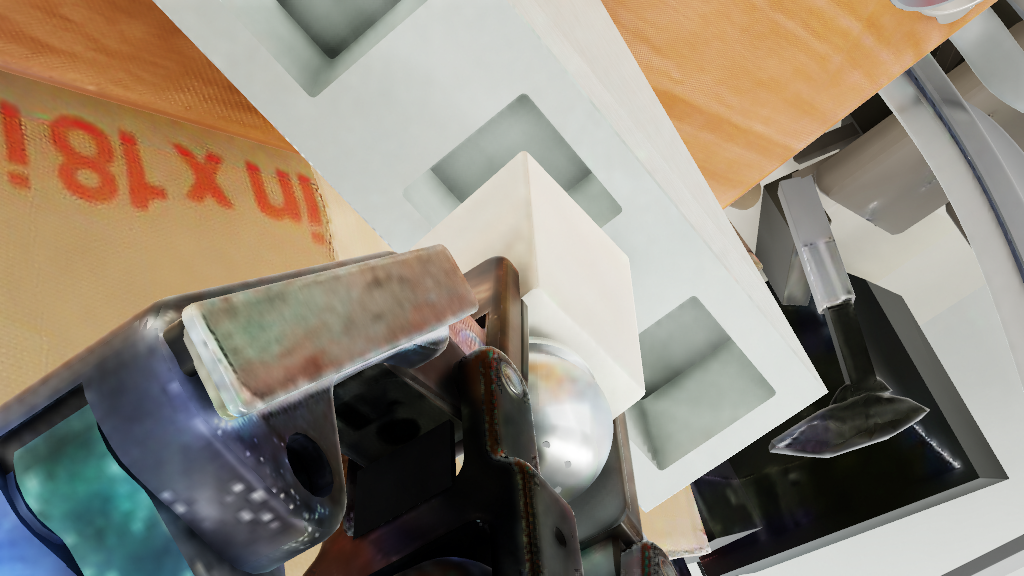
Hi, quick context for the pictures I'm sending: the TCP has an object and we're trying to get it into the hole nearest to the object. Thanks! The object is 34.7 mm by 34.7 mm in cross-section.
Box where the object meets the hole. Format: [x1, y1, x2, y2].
[320, 0, 840, 520]
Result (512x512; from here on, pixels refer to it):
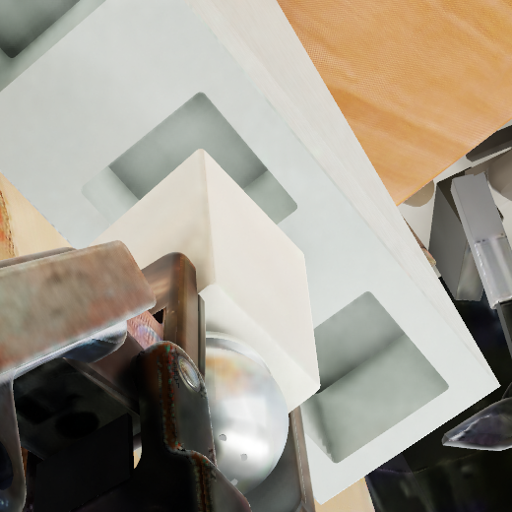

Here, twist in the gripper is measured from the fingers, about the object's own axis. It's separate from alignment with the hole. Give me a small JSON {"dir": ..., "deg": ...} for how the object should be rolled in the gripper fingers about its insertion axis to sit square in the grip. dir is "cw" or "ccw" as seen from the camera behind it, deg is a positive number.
{"dir": "cw", "deg": 8}

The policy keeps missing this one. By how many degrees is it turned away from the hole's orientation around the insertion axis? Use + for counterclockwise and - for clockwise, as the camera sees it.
3°

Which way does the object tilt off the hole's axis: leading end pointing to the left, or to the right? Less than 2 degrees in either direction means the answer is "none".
none

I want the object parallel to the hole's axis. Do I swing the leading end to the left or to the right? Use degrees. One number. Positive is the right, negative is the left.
0

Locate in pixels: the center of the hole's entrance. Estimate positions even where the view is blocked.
(189, 198)

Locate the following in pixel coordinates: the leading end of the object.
(195, 251)

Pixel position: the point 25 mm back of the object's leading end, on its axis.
(199, 303)

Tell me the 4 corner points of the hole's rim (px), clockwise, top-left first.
(78, 189), (201, 89), (299, 207), (179, 298)

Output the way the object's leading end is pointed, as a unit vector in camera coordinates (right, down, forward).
[-0.03, -0.44, 0.90]

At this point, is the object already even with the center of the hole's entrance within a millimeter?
no

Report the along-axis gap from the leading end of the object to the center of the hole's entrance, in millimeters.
33.3

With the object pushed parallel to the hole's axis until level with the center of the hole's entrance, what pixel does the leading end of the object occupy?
(190, 197)

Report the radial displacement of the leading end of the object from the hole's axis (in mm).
0.3

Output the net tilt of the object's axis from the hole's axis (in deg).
1
